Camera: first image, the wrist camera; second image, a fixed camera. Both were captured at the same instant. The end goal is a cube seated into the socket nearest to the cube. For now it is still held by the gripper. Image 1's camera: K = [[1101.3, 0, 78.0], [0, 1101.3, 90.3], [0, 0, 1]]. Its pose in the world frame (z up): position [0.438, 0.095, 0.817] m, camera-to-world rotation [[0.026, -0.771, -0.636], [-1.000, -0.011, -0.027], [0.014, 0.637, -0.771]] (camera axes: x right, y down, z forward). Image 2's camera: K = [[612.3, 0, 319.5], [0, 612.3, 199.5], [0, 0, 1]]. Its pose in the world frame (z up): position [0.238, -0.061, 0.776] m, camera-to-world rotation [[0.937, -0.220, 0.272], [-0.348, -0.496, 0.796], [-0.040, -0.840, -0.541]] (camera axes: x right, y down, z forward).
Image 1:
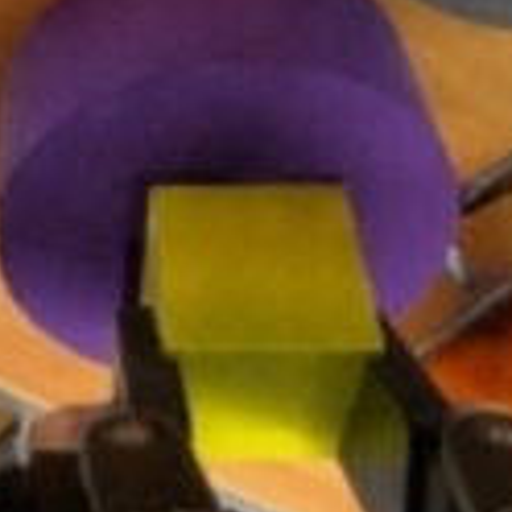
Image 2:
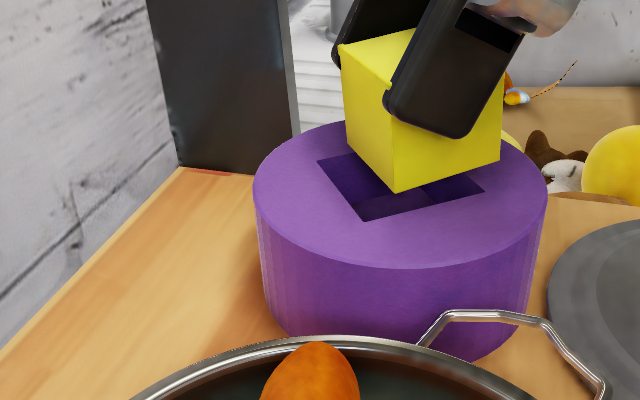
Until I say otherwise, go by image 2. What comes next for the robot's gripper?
Tilt the cube's back end 4° right and 3° farther from the camera, pivoting on its leading end. Shift the cube 0.59 cm left and 0.28 cm closer to the camera. Then guide it straight in.
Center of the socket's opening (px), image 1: [225, 246]
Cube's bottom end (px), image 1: [236, 246]
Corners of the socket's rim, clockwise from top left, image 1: [131, 171], [342, 173], [308, 312], [120, 311]
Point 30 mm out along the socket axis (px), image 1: [249, 400]
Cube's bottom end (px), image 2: [419, 151]
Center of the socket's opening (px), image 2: [396, 175]
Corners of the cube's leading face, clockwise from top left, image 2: [347, 143], [441, 115], [500, 160], [394, 194]
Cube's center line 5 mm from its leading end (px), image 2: [419, 134]
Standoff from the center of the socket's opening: 0.60 cm
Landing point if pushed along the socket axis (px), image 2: [418, 171]
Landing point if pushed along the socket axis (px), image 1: [232, 218]
